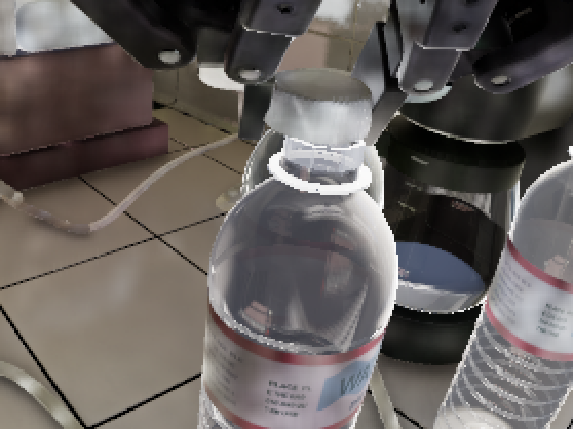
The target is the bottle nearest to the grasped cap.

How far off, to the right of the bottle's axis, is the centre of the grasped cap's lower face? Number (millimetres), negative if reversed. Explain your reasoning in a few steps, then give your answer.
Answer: Bottom at (316, 121), bottle at (325, 134)
Gap along the axis ≈ 6.2 mm
Pushed straight on, it lands at (313, 142)
Its miss has a component of 10.4 px to the left
Scale that way ≈ 3.45 px/mm
Offset = 10.4 / 3.45 = 3.0 mm
=> -3.0
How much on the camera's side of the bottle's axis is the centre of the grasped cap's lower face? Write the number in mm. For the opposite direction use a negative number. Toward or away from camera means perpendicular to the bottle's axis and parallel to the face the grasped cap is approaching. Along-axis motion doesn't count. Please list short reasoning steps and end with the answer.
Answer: Bottom at (316, 121), bottle at (325, 134)
Gap along the axis ≈ 6.2 mm
Pushed straight on, it lands at (313, 142)
Its miss has a component of 9.4 px nearer to the camera
Scale that way ≈ 1.13 px/mm
Offset = 9.4 / 1.13 = 8.3 mm
=> 8.3
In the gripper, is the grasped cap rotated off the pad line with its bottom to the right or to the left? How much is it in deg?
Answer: 0°
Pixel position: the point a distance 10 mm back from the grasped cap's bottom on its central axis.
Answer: (320, 88)
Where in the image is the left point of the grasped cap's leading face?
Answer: (263, 114)
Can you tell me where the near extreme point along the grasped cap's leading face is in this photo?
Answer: (312, 143)
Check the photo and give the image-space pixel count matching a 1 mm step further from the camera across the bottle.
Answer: 1.1
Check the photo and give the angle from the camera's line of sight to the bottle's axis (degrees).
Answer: 71
